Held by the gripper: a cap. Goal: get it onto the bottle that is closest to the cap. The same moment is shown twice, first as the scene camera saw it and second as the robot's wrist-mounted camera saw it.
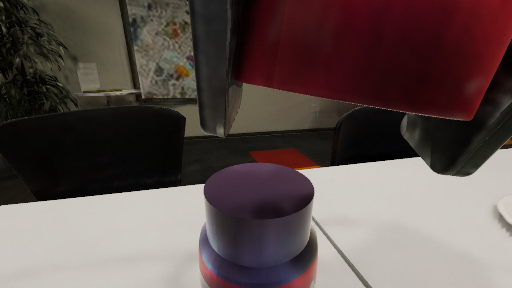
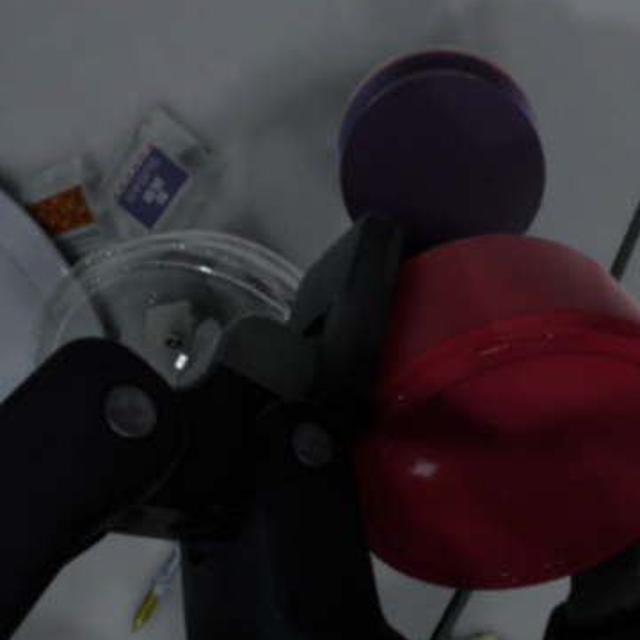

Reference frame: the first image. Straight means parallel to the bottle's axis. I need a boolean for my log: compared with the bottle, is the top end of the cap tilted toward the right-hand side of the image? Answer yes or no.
yes

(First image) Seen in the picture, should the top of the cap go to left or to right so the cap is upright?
left

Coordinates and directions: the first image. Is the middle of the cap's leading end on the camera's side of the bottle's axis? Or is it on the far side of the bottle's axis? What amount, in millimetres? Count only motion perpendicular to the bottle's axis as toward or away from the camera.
13.6 mm to the camera's side
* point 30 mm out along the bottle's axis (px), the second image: [451, 223]
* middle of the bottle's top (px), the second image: [443, 178]
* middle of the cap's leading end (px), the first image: [334, 96]
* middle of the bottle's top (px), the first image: [259, 184]
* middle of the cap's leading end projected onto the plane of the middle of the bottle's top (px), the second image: [470, 290]

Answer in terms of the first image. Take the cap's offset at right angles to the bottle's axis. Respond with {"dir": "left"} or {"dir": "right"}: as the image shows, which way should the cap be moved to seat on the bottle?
{"dir": "left"}

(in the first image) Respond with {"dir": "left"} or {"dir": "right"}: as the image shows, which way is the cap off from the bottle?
{"dir": "right"}
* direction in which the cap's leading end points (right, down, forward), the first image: [-0.16, 0.94, 0.31]
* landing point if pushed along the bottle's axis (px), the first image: [320, 212]
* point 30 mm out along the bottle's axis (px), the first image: [260, 105]

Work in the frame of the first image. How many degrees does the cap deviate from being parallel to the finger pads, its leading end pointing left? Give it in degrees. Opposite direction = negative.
1
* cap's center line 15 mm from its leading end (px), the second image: [513, 429]
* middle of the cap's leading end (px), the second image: [489, 372]
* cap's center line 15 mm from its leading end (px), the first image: [352, 31]

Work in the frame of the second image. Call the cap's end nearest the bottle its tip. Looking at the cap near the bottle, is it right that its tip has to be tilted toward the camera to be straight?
No

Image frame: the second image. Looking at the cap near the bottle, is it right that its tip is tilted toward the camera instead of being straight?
Yes
